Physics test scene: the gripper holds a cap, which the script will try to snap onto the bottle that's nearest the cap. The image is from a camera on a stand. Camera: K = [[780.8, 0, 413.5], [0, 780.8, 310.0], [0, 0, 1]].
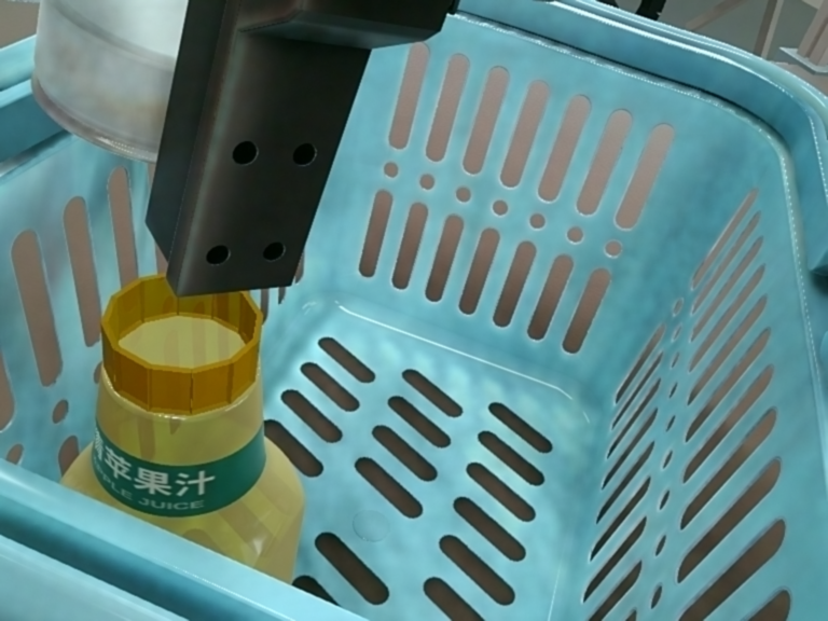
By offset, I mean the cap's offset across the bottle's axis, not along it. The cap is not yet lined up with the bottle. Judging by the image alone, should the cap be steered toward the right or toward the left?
Toward the right
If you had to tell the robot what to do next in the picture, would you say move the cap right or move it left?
I'd say move it right.
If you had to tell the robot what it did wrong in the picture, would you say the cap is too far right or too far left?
I'd say it's too far left.
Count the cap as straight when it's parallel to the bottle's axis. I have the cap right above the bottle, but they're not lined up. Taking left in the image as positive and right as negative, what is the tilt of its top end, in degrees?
-10°
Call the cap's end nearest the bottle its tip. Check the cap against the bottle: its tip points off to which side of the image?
Left
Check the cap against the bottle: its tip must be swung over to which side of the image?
Right
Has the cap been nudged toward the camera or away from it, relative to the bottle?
Toward it
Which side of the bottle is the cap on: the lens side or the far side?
the lens side
